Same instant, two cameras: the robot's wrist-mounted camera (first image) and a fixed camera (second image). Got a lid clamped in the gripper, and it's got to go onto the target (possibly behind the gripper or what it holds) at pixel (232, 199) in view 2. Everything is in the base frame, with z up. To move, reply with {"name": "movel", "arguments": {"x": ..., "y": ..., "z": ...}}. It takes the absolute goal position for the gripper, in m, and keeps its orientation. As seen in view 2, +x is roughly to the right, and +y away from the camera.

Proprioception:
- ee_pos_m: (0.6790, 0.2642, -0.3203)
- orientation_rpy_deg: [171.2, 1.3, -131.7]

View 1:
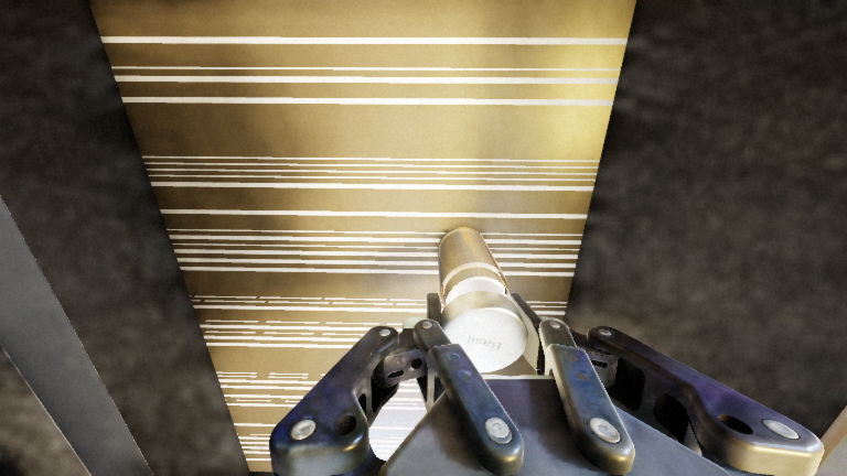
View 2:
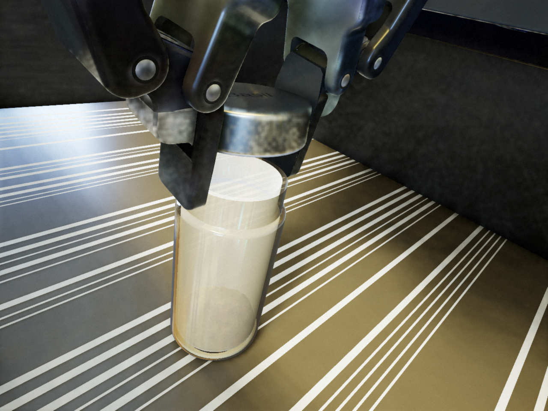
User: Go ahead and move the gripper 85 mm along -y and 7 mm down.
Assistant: {"name": "movel", "arguments": {"x": 0.6790, "y": 0.1792, "z": -0.3273}}
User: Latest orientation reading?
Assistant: [171.2, 1.3, -131.7]
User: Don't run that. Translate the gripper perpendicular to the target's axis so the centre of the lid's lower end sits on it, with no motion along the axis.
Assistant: {"name": "movel", "arguments": {"x": 0.6782, "y": 0.2619, "z": -0.3203}}
